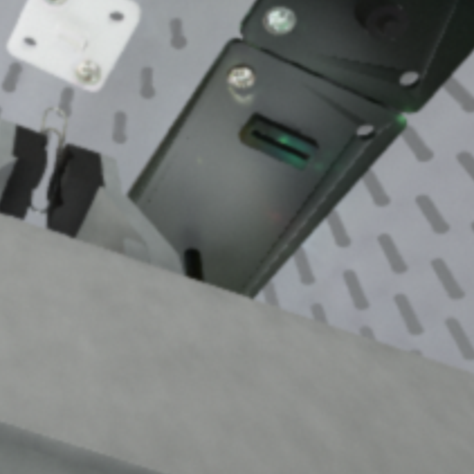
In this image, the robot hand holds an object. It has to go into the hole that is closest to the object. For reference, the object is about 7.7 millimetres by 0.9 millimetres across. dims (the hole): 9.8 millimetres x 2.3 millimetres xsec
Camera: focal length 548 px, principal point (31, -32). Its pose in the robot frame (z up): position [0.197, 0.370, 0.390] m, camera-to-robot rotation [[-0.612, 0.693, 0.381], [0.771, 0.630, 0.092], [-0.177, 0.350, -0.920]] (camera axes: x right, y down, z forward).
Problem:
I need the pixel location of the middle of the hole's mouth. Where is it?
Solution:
(70, 40)

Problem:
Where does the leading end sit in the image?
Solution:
(57, 107)

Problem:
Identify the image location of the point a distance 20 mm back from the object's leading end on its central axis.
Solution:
(47, 164)

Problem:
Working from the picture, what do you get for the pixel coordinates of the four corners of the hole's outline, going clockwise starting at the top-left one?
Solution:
(59, 32), (83, 43), (81, 48), (56, 37)

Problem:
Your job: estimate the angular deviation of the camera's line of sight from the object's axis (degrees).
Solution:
52.8

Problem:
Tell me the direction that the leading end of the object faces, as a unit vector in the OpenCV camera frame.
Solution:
[0.18, -0.61, 0.77]

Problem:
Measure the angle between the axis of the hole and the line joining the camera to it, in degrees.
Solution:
28.8

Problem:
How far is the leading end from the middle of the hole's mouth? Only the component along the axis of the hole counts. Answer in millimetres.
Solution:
33.0 mm

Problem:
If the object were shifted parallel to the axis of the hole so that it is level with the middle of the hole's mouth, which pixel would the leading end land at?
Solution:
(69, 55)

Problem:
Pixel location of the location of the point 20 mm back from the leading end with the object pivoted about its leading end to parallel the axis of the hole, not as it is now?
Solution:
(47, 149)

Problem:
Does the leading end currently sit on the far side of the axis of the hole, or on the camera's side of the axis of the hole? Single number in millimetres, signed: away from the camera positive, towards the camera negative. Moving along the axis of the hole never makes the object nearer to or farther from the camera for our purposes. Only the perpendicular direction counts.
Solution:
+6.1

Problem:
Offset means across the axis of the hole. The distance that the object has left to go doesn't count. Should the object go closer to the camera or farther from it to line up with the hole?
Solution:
Closer

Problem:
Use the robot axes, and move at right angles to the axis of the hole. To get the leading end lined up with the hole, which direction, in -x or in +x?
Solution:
-x

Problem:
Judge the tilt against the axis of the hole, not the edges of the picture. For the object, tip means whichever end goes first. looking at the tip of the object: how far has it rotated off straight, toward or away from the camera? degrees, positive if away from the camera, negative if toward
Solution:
-17.1°

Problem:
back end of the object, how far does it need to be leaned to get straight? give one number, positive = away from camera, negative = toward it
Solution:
-17.1°

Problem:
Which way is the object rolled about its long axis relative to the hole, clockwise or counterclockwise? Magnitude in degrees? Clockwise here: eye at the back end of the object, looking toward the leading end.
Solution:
Hard to tell from this view: somewhere between 15.0 degrees clockwise and 13.0 degrees counterclockwise. A closer look or another angle would help.

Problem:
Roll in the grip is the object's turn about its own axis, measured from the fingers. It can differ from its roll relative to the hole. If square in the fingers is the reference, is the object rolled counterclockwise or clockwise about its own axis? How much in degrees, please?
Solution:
Unclear from this view: somewhere between 6.0 degrees clockwise and 22.0 degrees counterclockwise. A closer look or another angle would help.

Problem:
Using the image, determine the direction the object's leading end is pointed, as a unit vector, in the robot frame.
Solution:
[-0.24, -0.18, -0.95]

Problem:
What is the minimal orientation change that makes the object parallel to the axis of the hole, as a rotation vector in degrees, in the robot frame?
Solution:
[10, -14, 0]

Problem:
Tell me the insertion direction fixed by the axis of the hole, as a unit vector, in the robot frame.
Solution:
[0.00, 0.00, -1.00]
